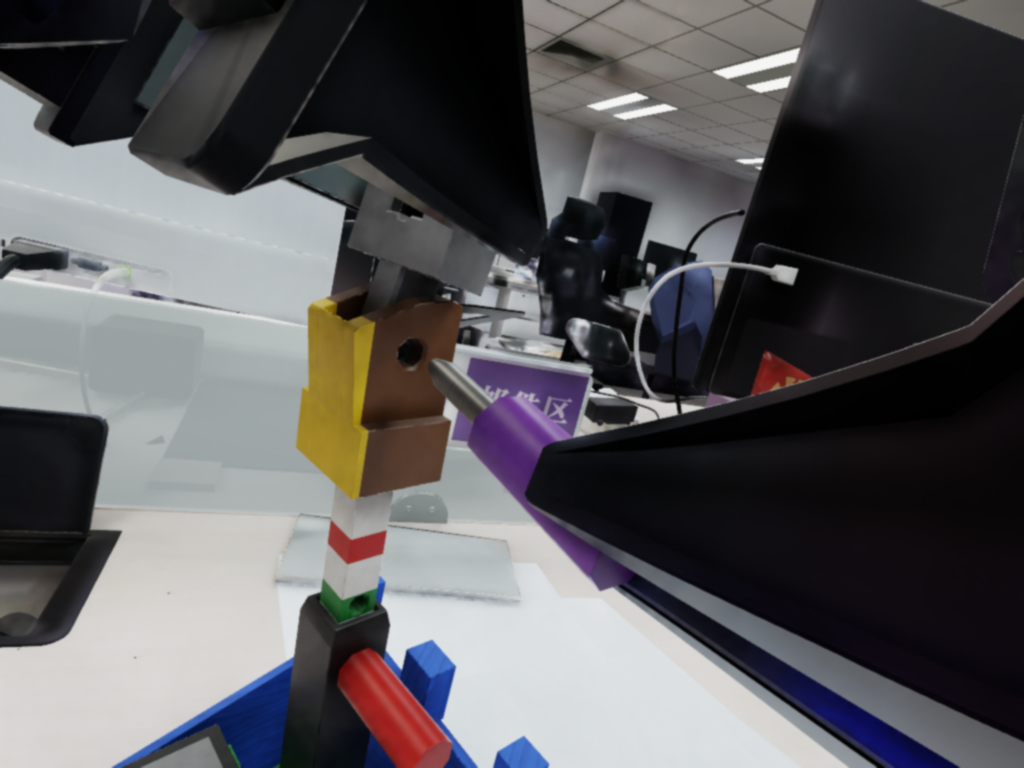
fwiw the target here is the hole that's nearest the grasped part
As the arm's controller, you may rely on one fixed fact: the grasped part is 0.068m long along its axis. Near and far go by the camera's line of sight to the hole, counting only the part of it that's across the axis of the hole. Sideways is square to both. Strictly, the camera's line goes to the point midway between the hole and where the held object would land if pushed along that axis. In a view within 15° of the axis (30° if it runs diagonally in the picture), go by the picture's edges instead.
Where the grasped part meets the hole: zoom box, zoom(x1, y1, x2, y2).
zoom(340, 280, 520, 460)
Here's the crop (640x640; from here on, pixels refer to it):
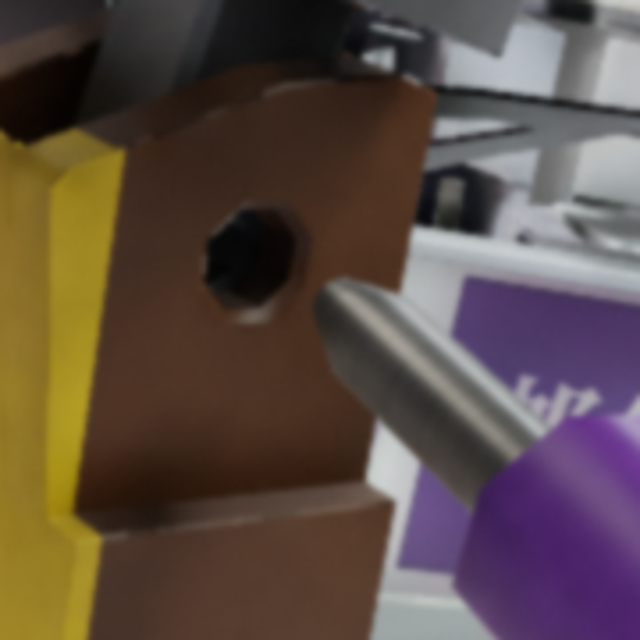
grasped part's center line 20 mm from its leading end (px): (484, 444)
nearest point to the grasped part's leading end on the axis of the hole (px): (340, 307)
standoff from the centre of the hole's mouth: 10.1 mm
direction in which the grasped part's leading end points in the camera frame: [-0.55, -0.46, 0.70]
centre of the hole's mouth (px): (256, 262)
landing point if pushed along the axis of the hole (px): (250, 256)

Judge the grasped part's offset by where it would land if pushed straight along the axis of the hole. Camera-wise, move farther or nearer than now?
Farther

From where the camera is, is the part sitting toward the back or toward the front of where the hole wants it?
front

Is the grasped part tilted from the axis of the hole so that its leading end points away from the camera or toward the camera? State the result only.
away

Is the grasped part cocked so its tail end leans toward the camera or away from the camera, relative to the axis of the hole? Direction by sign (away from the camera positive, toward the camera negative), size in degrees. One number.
-4.5
